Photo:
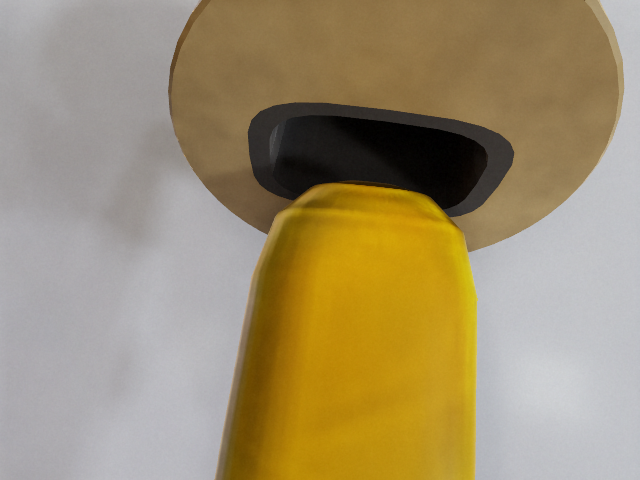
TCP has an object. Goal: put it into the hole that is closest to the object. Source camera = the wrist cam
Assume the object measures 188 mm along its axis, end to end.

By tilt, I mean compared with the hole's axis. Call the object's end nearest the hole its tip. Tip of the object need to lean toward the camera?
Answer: No
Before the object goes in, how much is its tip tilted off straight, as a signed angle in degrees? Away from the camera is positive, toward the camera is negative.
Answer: -15°
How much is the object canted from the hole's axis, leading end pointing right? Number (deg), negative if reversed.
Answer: 0
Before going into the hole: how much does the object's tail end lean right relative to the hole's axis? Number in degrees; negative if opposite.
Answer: 0
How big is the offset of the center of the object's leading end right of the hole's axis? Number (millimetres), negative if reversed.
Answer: 0.0
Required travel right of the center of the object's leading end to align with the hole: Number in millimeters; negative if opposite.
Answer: 0.0
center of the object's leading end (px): [371, 188]
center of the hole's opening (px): [372, 169]
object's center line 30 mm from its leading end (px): [350, 416]
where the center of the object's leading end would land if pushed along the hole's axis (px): [372, 170]
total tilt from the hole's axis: 15 degrees
